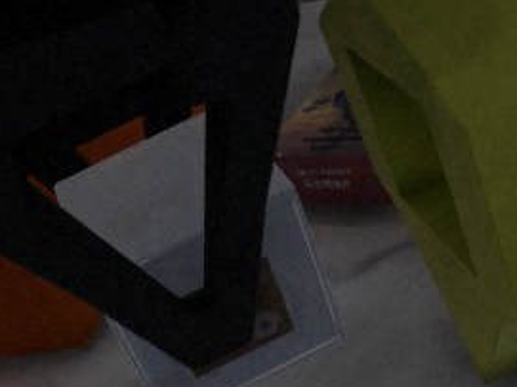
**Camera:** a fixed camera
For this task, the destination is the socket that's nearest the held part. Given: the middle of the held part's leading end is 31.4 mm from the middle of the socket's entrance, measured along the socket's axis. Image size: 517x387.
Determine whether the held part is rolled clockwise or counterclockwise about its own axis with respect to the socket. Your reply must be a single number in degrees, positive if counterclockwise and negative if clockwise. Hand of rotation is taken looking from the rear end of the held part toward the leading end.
-6
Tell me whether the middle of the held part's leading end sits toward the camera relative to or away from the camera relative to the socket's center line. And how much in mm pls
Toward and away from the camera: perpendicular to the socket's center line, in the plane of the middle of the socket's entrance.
0 mm
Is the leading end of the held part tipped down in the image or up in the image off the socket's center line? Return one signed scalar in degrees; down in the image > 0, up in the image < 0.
0
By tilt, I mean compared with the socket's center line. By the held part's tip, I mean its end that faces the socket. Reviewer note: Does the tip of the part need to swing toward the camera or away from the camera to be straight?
The tip needs to swing 4° toward the camera.
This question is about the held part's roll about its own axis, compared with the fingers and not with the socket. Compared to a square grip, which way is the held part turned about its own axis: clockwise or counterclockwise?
Clockwise
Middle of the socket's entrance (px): (409, 156)
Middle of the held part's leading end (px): (285, 217)
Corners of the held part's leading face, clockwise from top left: (224, 100), (296, 186), (348, 340), (277, 241)
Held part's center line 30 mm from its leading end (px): (163, 277)
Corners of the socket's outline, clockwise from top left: (343, 44), (422, 104), (477, 278), (399, 196)
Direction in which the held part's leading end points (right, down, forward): [0.89, -0.44, 0.09]
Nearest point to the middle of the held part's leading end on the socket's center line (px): (285, 218)
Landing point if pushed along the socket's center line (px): (409, 156)
